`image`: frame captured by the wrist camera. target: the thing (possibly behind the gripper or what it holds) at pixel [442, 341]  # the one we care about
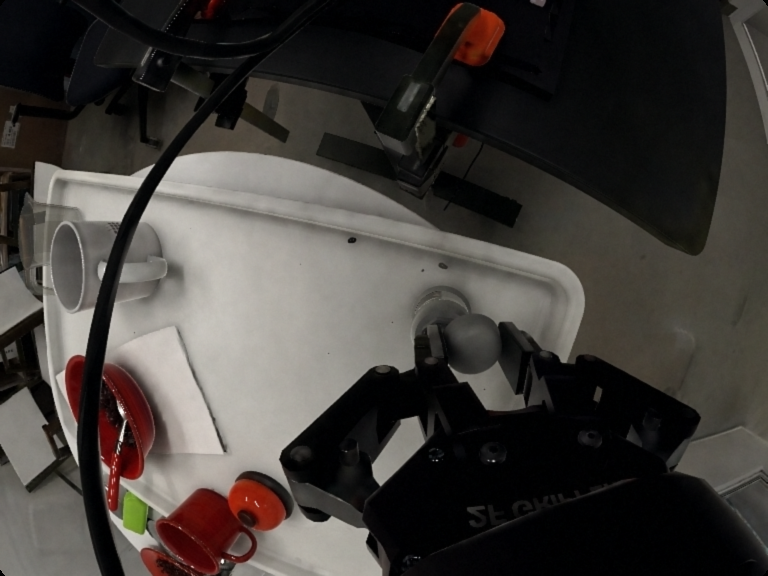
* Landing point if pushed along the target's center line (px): x=469, y=336
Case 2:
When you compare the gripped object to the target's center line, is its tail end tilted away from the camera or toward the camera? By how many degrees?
15° away
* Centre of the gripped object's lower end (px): x=470, y=340
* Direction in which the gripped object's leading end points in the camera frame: [0.05, -0.38, 0.92]
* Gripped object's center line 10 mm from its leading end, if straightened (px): x=472, y=346
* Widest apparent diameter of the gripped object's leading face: 61 px
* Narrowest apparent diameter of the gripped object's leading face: 50 px
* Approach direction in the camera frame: [0.16, -0.13, 0.98]
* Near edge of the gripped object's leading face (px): x=467, y=314
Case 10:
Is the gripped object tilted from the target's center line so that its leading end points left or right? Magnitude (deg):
3° left
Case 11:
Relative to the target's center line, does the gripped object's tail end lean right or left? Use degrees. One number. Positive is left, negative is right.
-3
